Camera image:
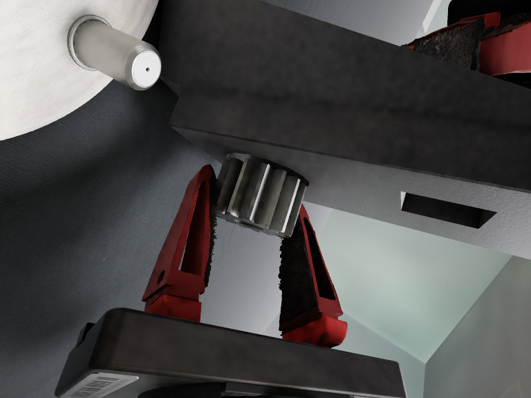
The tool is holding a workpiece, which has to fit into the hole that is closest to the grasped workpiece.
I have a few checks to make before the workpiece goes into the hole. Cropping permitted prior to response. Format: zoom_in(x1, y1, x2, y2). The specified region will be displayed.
zoom_in(180, 110, 350, 280)
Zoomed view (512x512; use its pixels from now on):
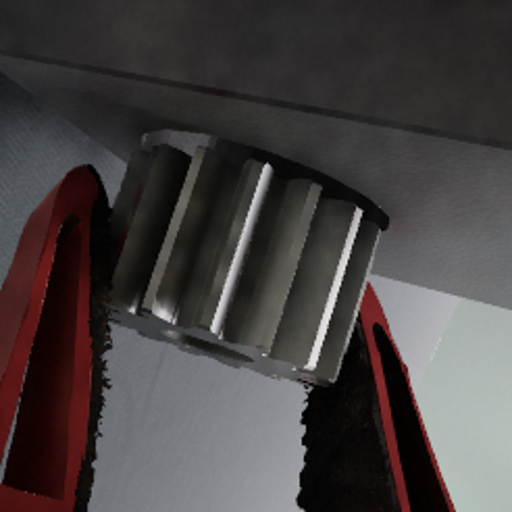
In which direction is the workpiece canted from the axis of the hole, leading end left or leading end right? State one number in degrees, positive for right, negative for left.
-1
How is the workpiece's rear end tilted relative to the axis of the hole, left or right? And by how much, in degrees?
right, 1°
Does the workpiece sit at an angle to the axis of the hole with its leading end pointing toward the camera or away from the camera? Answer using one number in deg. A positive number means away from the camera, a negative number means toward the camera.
3
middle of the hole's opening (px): (264, 185)
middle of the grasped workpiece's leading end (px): (256, 198)
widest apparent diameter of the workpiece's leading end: 262 px
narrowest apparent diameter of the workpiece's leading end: 68 px
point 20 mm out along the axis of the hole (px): (224, 299)
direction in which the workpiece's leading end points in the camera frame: [0.30, -0.93, 0.19]
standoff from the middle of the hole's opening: 3.0 mm
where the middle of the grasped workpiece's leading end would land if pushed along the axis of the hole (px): (262, 181)
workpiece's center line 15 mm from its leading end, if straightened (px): (225, 285)
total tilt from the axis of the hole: 3°
